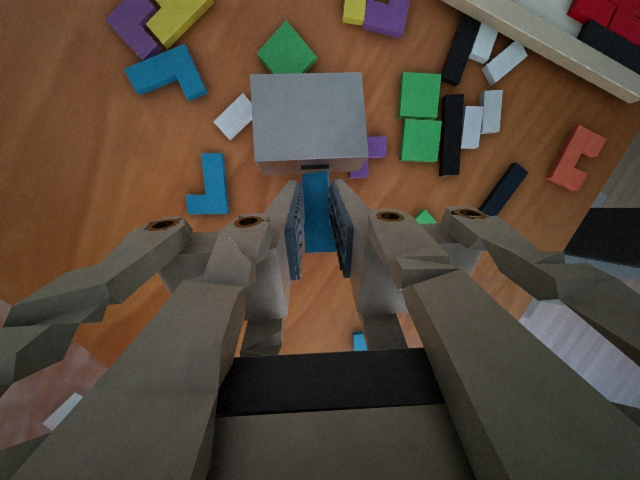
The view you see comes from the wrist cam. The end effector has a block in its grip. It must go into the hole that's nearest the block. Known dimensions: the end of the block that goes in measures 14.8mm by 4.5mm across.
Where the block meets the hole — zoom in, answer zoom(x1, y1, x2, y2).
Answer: zoom(260, 120, 410, 270)
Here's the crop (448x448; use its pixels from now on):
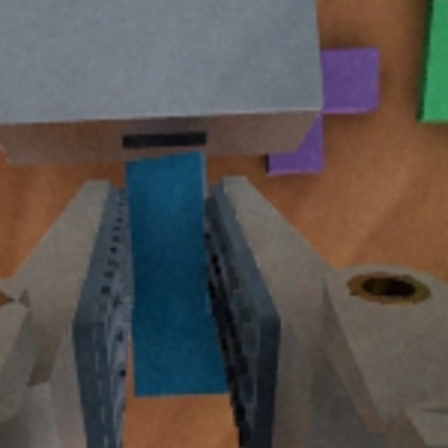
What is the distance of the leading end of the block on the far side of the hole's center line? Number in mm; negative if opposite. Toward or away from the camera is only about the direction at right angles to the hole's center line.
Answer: -0.2
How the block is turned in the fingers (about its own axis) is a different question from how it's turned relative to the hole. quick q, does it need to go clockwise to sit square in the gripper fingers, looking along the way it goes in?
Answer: yes
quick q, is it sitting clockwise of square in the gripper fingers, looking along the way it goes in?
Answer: no
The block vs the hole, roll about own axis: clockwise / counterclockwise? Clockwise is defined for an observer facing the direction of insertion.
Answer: Counterclockwise
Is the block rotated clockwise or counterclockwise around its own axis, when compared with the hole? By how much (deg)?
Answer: 17 degrees counterclockwise
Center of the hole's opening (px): (165,140)
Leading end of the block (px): (165,160)
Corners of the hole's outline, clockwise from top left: (121,135), (209,131), (205,145), (123,149)
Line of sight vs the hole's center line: 66 degrees
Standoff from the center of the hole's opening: 3.9 mm
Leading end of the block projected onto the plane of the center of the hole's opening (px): (163,140)
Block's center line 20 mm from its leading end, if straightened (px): (172,264)
